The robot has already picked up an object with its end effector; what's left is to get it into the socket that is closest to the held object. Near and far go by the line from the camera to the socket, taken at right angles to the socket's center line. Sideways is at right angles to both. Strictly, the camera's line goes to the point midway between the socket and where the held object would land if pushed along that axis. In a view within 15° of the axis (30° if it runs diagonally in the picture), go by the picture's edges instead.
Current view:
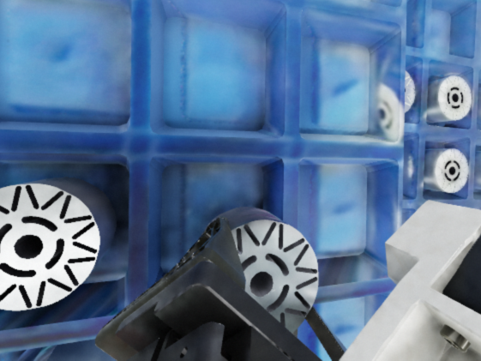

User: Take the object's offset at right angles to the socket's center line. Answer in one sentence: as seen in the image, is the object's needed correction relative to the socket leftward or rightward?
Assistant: Its needed correction is leftward.
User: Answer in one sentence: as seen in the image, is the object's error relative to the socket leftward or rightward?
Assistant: Its error is rightward.
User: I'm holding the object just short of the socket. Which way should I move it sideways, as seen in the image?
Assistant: Left.
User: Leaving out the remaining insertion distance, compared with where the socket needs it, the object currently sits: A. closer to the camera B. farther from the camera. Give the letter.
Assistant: B
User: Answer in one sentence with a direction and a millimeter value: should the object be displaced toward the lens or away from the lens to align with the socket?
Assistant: It should be displaced 27.4 mm toward the lens.
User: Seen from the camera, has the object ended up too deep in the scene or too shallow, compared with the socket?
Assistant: Too deep
